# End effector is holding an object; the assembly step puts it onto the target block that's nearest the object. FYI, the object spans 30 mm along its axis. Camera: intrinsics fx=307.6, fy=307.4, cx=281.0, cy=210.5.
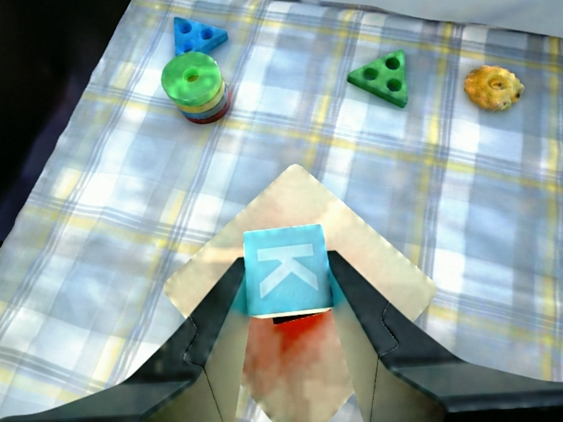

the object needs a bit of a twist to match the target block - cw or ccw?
ccw
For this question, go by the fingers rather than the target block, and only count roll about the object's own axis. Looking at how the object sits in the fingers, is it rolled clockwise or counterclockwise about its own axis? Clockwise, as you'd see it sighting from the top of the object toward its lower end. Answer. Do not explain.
counterclockwise
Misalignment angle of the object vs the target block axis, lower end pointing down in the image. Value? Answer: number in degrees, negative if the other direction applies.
+3
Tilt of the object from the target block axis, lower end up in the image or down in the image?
down
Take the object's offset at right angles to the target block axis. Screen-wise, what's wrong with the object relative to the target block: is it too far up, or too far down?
It's too far up on the screen.
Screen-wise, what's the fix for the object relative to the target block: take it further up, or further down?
Take it further down on the screen.
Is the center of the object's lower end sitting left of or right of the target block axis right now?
left
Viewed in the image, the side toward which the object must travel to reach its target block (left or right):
Right
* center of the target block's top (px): (298, 283)
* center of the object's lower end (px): (289, 279)
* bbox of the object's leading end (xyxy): [254, 244, 327, 318]
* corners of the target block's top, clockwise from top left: (258, 259), (321, 244), (340, 309), (273, 326)
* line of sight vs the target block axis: 4°
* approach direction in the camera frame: [0.04, 0.30, 0.95]
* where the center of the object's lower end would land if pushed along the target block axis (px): (289, 280)
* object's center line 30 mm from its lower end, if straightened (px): (287, 272)
